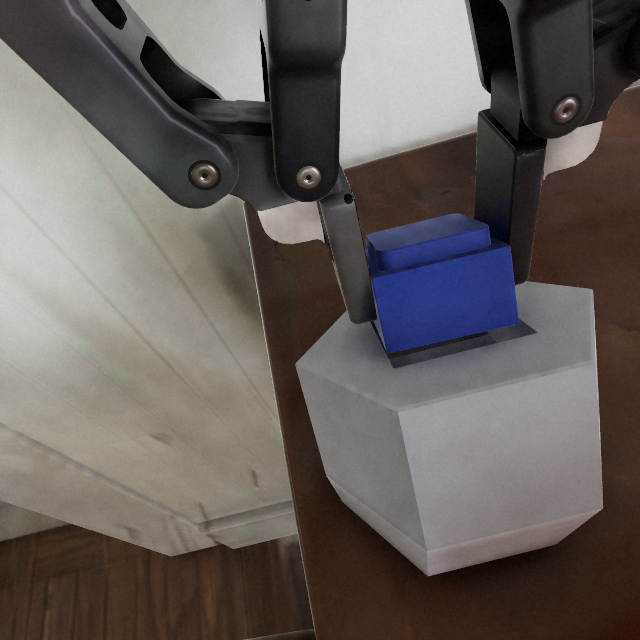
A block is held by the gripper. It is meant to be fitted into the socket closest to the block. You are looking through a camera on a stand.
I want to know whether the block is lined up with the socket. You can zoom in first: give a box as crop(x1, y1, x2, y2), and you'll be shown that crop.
crop(240, 150, 610, 520)
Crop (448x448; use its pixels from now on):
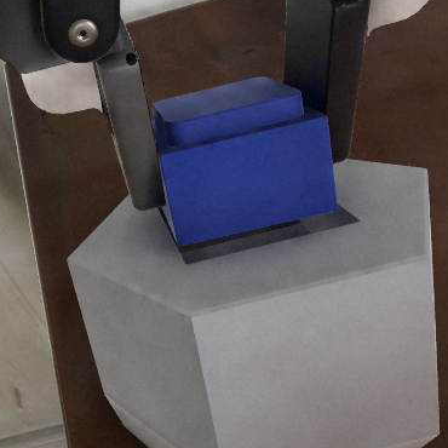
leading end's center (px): (237, 203)
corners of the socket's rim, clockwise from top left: (156, 204), (293, 170), (361, 221), (185, 264)
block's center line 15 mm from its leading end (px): (226, 137)
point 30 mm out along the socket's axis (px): (223, 76)
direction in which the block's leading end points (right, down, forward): [0.23, 0.92, 0.31]
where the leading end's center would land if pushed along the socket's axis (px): (239, 211)
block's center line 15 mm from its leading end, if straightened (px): (226, 138)
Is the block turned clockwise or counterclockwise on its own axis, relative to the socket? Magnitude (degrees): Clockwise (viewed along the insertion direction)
2° clockwise
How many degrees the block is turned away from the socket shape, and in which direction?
2° clockwise
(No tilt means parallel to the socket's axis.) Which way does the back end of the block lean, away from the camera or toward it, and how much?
Away from the camera, 2 degrees.
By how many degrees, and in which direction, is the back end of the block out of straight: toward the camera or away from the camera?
2°, away from the camera
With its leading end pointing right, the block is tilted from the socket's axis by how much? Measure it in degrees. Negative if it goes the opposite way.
0
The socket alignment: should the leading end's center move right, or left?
right
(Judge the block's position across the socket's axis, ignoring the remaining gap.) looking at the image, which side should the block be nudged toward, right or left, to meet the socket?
right
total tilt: 2°
